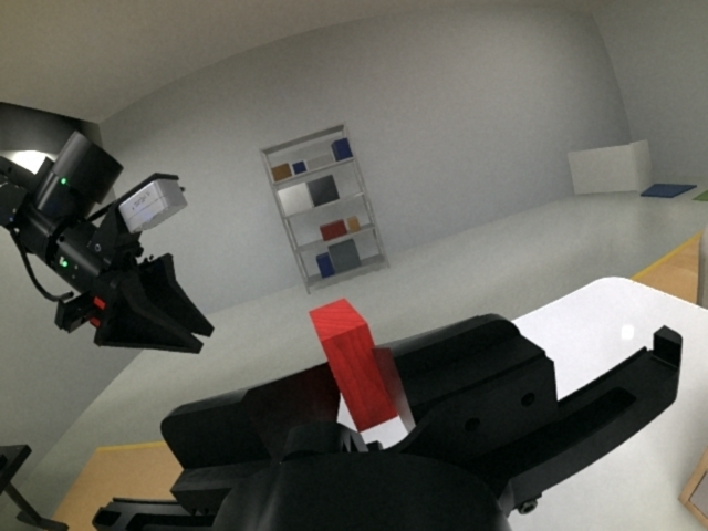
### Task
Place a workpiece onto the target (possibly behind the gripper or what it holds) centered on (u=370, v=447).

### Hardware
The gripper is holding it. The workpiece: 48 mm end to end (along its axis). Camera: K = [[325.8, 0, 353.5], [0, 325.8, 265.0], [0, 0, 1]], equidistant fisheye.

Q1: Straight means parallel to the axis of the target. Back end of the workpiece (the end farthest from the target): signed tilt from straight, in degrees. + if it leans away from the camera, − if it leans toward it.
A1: 2°

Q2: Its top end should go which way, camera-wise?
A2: Toward the camera.

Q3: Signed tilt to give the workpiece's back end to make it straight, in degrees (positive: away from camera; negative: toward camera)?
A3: -2°

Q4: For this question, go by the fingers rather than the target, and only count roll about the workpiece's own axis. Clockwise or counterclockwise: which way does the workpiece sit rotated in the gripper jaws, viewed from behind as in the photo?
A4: Counterclockwise

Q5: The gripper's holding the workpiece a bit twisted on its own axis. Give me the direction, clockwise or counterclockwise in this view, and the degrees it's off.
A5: Counterclockwise, 12°

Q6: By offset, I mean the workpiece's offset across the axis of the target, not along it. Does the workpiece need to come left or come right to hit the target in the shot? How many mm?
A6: Left, 6.4 mm

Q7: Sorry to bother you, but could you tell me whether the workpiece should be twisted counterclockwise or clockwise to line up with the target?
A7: Clockwise
